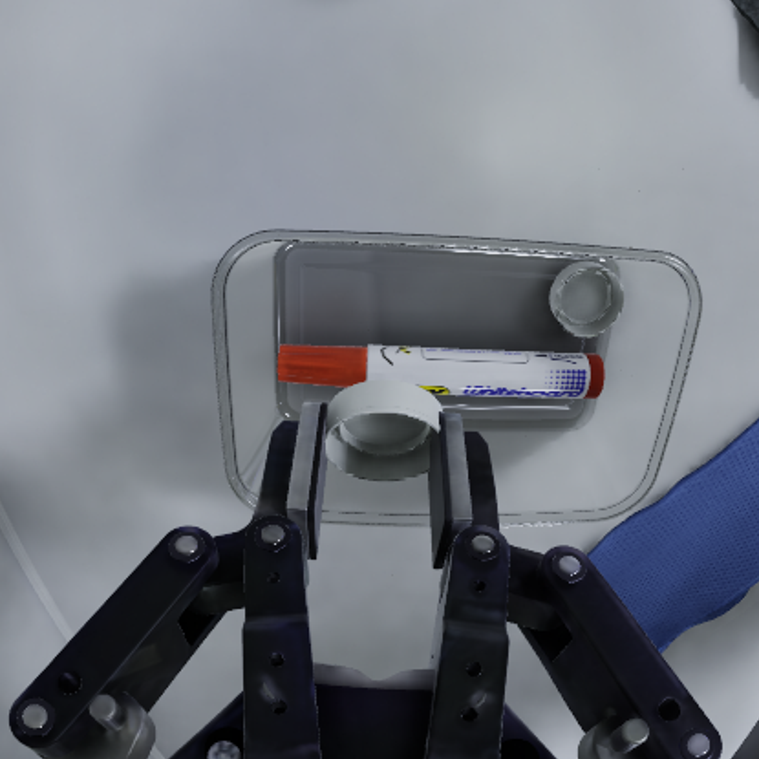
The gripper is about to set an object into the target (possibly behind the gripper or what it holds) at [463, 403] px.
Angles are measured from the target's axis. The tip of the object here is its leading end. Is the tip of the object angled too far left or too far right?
Too far right
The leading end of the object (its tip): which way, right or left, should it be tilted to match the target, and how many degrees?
Left, 5°
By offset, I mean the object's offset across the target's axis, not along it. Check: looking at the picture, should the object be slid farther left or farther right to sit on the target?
Farther right
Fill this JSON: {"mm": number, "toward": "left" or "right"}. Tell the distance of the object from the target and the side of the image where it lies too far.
{"mm": 24, "toward": "left"}
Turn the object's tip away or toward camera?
away
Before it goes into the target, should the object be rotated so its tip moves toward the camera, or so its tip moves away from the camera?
It should be rotated so its tip moves away from the camera.
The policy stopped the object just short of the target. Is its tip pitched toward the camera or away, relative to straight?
Its tip is pitched toward the camera.
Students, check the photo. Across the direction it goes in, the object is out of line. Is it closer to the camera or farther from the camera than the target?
Closer
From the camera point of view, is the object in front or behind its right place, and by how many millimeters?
In front, 18 mm
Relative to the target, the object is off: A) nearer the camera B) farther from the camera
A
